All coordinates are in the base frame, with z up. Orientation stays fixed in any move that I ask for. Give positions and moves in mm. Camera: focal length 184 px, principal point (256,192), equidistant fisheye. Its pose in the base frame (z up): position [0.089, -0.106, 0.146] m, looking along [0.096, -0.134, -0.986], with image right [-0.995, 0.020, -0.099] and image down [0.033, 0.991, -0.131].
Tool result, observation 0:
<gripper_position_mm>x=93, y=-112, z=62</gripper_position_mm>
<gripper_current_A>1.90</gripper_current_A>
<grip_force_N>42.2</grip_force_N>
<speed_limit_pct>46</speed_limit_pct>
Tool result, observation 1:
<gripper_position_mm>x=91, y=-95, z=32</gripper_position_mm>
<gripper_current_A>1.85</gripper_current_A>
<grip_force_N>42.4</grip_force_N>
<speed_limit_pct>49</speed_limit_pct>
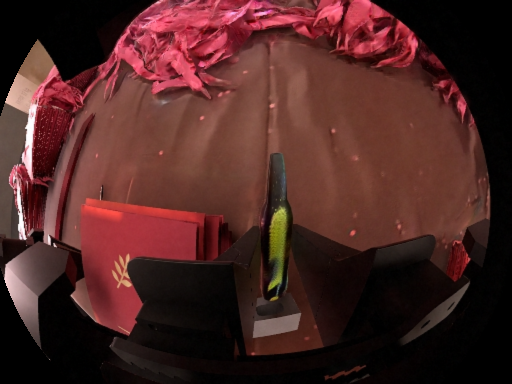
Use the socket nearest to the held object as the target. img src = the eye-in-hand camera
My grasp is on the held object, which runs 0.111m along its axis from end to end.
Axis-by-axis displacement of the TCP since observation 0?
x=-2, y=17, z=-30
